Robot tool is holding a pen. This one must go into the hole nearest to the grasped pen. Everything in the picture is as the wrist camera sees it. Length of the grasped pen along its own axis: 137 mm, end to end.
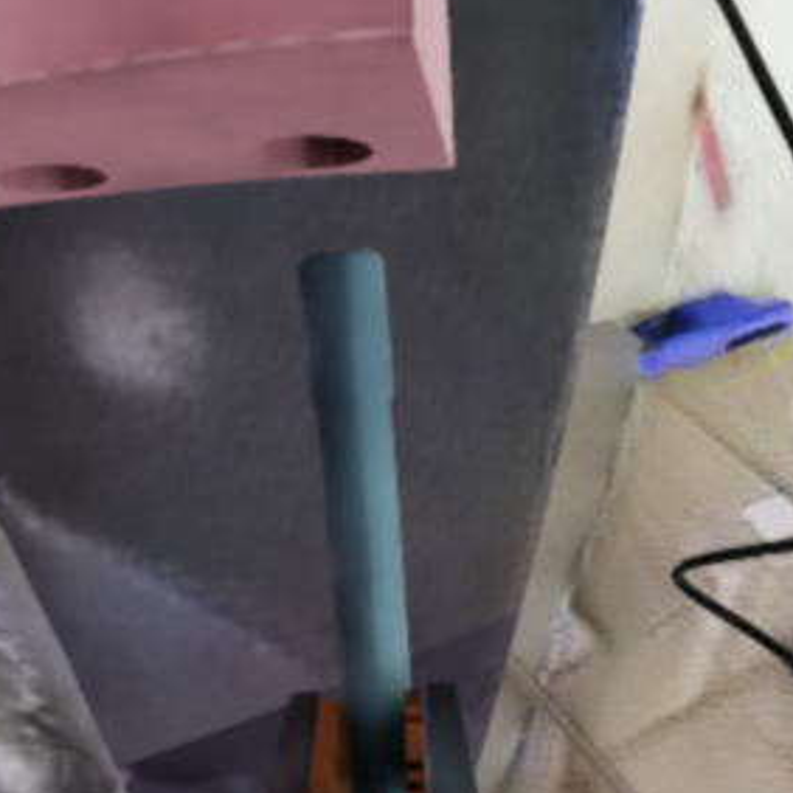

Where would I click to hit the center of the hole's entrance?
(309, 153)
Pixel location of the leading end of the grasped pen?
(338, 251)
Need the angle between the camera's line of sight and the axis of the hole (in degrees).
75
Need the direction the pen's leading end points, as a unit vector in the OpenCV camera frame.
[-0.09, -0.97, -0.21]
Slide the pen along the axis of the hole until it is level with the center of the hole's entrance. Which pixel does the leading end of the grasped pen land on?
(337, 170)
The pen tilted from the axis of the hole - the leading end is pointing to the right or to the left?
Left
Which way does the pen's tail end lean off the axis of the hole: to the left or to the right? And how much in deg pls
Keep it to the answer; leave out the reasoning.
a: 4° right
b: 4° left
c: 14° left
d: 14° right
a
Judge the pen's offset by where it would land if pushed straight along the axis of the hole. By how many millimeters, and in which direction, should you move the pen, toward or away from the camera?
9.0 mm toward the camera
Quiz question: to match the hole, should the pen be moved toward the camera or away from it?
Toward it
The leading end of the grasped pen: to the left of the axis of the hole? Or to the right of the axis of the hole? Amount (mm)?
3.5 mm right
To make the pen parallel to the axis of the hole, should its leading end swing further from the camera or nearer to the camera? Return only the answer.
Further
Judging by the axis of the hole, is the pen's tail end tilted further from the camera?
Yes
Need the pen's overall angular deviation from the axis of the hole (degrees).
10
